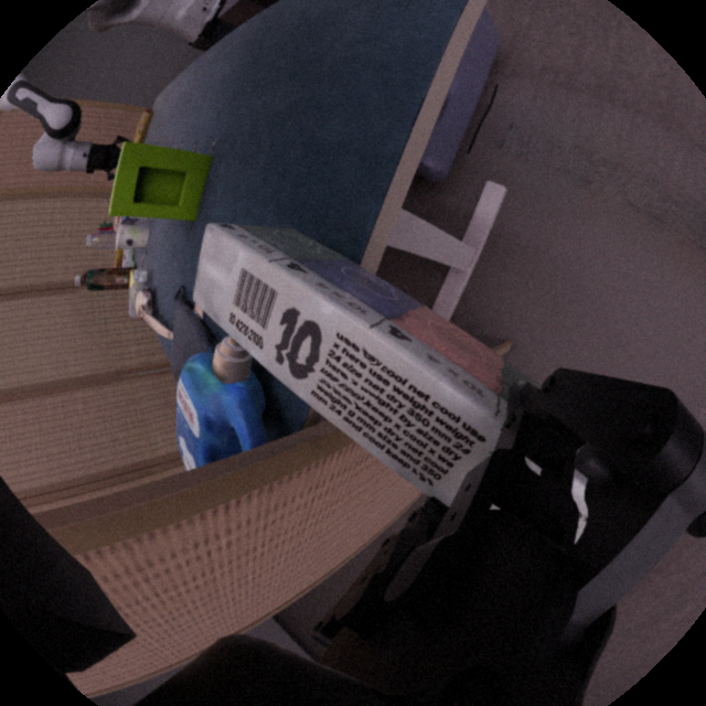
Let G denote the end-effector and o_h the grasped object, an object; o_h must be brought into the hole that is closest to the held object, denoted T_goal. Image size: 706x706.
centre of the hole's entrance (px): (160,186)
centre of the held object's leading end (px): (242,259)
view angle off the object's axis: 47°
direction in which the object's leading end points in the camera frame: [-0.78, -0.56, 0.27]
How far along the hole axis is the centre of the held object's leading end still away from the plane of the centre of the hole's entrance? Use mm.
Can't tell exactly from nearly end-on: roughly 264 to 312 mm. A side view would settle it.
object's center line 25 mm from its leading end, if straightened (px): (261,272)
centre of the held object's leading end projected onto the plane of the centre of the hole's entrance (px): (160,201)
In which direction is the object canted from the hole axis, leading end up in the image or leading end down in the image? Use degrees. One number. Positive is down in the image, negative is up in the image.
-11
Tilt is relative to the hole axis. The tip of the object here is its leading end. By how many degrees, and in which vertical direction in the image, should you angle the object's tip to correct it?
11° down
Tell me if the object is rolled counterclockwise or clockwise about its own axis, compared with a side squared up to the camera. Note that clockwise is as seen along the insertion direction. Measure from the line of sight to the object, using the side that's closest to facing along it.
counterclockwise
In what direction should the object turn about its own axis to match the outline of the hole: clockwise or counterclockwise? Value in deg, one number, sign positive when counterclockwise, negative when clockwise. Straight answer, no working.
-1
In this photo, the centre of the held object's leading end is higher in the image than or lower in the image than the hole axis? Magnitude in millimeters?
19.8 mm lower
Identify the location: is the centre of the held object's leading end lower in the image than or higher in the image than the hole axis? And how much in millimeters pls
19.8 mm lower
